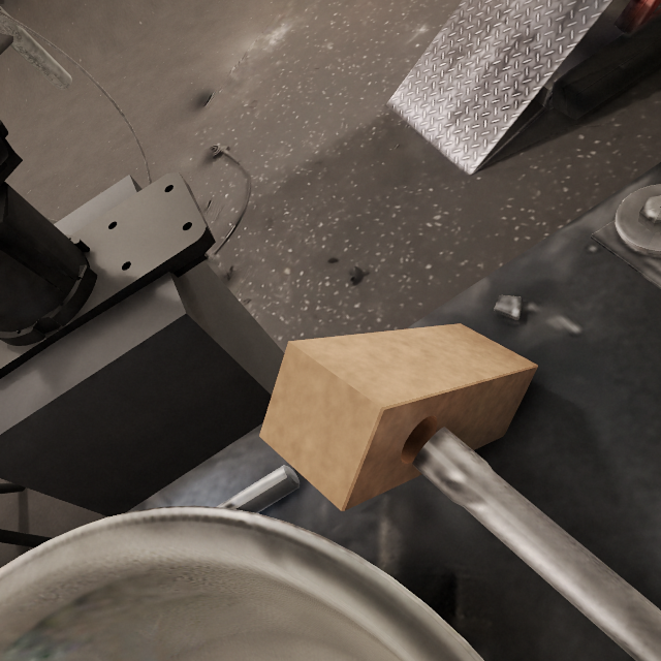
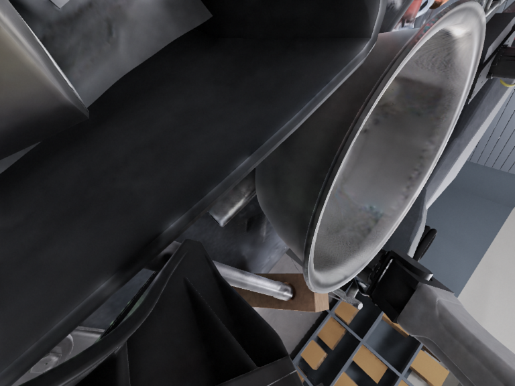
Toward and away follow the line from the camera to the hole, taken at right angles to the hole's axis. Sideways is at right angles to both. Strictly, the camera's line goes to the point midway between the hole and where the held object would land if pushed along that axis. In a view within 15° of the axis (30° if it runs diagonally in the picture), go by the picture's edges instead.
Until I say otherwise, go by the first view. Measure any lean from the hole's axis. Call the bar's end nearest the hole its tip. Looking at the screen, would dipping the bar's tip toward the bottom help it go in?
Yes
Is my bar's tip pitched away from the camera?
No.
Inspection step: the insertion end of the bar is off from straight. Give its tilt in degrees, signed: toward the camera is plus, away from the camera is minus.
12°
